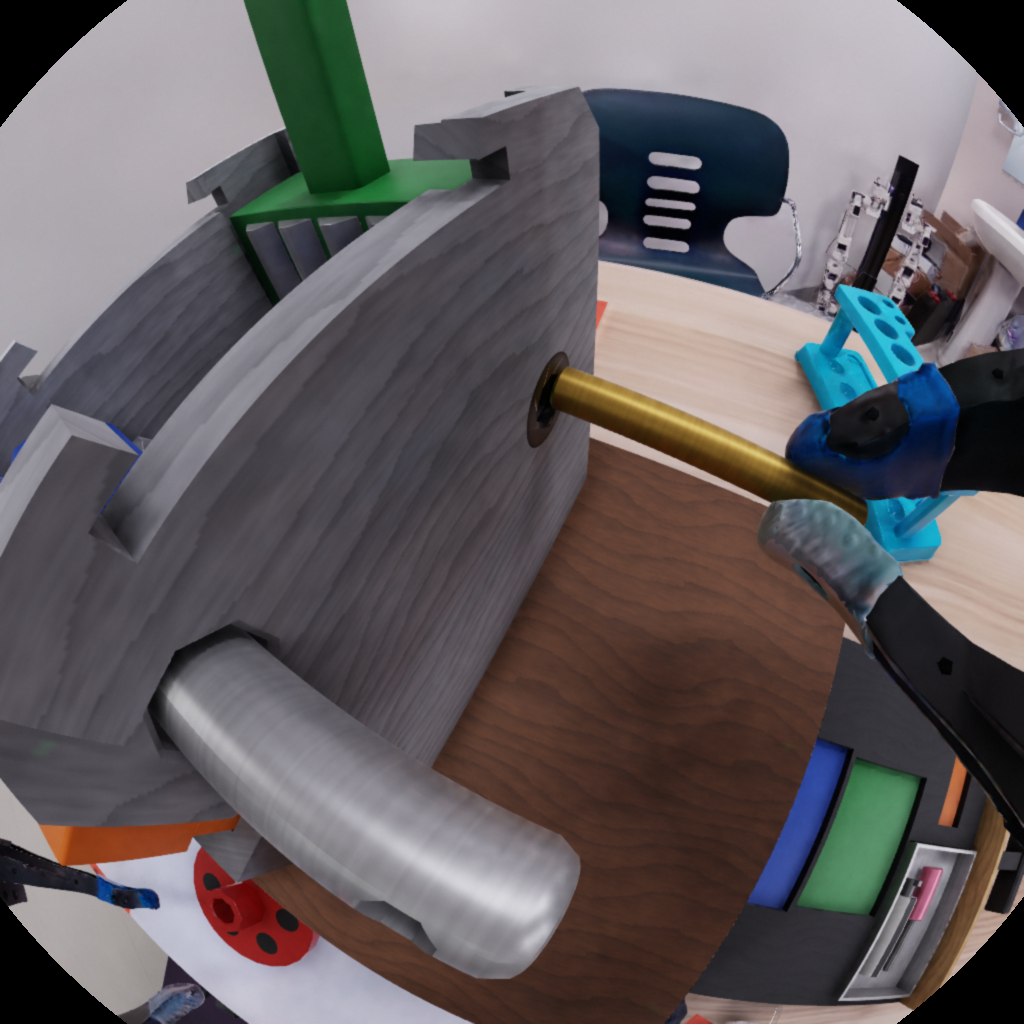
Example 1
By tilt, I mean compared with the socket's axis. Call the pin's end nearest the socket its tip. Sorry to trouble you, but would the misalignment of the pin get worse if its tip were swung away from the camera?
No
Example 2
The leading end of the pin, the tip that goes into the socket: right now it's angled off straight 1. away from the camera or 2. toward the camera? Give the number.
2
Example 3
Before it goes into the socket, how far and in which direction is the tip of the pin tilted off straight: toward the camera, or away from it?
2.8° toward the camera
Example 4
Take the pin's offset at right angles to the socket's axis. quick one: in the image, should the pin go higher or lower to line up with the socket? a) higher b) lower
b
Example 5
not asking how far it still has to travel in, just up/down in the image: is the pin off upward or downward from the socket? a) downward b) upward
b
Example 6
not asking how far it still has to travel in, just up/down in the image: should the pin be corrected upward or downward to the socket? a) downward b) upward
a
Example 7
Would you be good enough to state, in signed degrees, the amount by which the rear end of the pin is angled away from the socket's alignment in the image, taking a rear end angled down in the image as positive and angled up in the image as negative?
+1.6°
